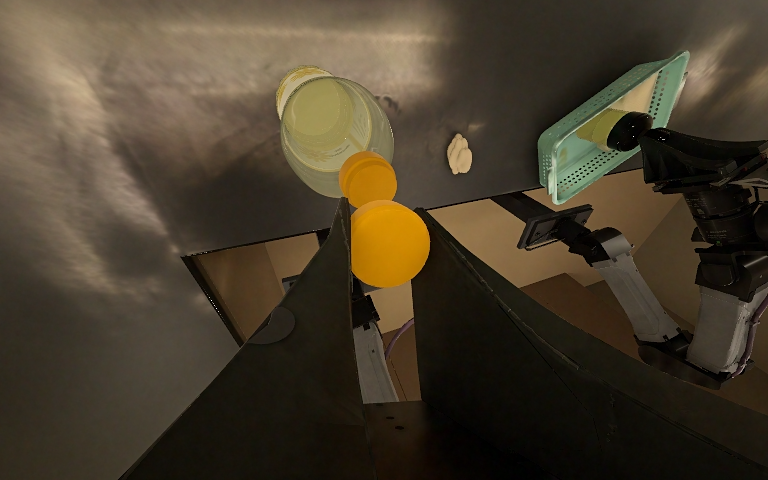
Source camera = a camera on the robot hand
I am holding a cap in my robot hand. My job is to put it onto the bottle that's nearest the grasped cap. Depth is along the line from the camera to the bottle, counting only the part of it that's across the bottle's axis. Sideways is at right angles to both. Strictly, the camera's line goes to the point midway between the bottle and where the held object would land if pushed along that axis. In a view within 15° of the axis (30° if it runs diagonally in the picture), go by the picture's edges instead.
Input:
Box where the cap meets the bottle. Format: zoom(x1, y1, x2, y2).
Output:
zoom(270, 140, 440, 310)
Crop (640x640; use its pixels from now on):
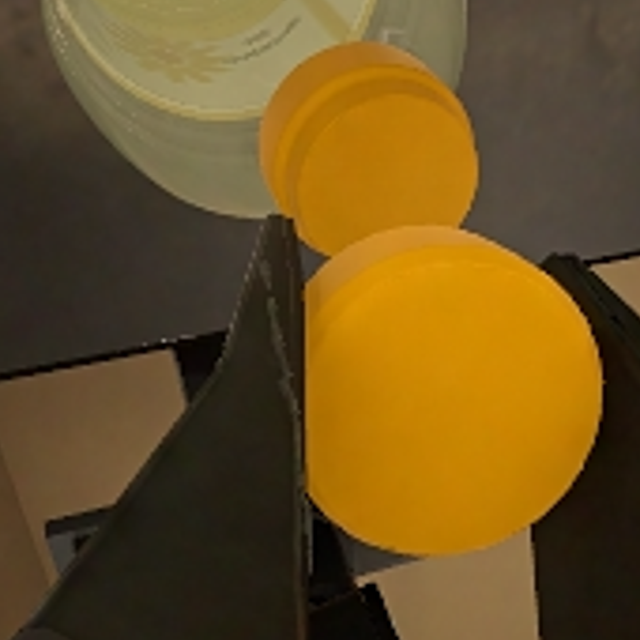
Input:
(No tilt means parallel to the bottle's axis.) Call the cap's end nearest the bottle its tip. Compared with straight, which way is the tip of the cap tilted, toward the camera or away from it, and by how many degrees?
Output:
Away from the camera, 22°
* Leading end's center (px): (421, 369)
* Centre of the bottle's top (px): (391, 188)
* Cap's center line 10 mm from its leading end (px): (439, 395)
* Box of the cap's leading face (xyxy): [274, 224, 557, 502]
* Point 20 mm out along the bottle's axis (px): (442, 256)
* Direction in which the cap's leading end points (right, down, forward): [-0.20, -0.28, 0.94]
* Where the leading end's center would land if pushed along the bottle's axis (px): (333, 224)
